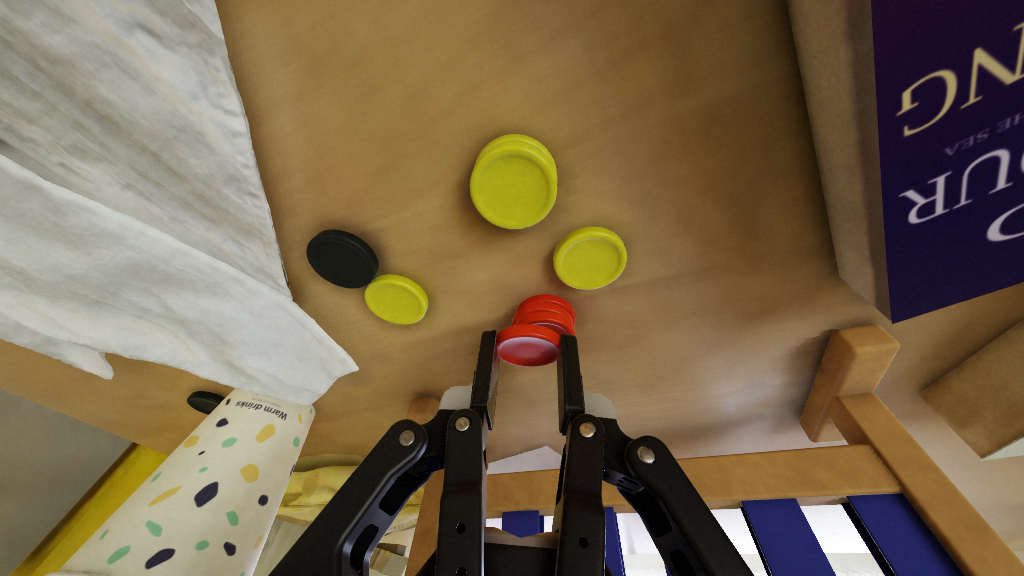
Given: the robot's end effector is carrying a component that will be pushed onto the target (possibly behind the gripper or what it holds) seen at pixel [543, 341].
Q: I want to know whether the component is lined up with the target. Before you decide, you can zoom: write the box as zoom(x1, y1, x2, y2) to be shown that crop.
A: zoom(410, 250, 590, 430)
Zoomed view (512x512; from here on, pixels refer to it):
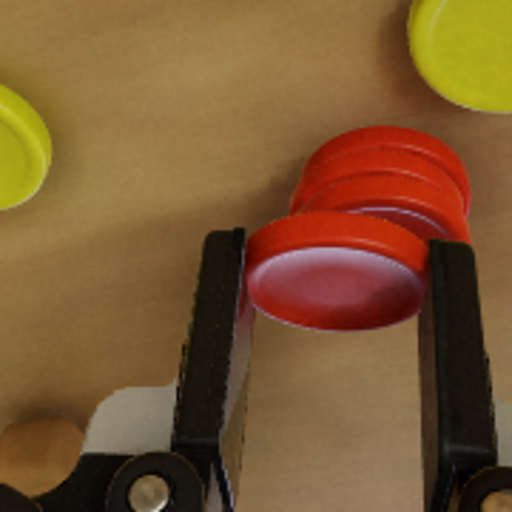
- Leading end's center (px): [336, 260]
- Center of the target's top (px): [379, 260]
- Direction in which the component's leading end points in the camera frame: [0.07, -0.78, 0.62]
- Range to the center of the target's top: 16.4 cm
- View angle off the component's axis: 61 degrees
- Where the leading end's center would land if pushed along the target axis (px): [337, 229]
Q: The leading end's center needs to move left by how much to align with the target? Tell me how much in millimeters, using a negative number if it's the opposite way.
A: -7
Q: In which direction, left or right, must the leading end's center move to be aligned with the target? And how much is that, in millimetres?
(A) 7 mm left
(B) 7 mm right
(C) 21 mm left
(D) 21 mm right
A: B
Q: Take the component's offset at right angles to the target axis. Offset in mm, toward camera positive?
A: 8 mm
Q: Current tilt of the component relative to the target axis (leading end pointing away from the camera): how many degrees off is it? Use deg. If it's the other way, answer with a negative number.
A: -10
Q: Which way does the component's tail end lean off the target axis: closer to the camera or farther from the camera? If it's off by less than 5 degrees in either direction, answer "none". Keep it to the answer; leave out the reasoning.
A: Farther
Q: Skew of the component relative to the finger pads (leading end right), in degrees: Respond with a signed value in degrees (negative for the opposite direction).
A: 0
